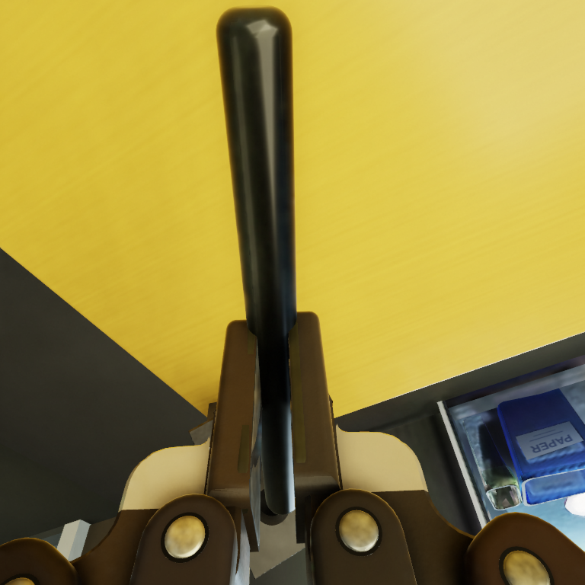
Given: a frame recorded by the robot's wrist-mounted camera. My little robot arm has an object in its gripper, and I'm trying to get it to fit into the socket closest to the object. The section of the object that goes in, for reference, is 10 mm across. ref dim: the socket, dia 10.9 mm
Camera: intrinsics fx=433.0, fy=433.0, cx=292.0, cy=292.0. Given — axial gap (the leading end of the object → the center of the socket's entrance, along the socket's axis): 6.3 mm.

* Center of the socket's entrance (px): [272, 505]
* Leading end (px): [282, 501]
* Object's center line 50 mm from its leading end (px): [276, 390]
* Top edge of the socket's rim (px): [272, 486]
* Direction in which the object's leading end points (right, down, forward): [0.02, 0.80, 0.60]
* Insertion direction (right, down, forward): [-0.04, 0.32, 0.95]
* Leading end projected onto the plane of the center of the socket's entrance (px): [282, 499]
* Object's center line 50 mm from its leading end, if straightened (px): [287, 539]

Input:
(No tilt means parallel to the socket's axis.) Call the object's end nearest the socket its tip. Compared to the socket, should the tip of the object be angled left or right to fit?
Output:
Left.

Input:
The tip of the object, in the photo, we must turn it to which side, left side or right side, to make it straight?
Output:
left

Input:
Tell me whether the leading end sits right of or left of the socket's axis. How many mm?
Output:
Right, 3.1 mm

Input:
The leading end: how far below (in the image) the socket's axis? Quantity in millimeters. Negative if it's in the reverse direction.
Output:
-1.9

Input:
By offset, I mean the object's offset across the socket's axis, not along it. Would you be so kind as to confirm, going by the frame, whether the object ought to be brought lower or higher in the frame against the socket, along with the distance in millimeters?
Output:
Lower, 1.9 mm

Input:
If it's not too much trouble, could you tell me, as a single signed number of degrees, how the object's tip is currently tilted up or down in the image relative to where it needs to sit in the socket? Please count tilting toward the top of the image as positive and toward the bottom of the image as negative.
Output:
-35°

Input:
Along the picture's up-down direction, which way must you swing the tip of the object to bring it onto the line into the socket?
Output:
Upward
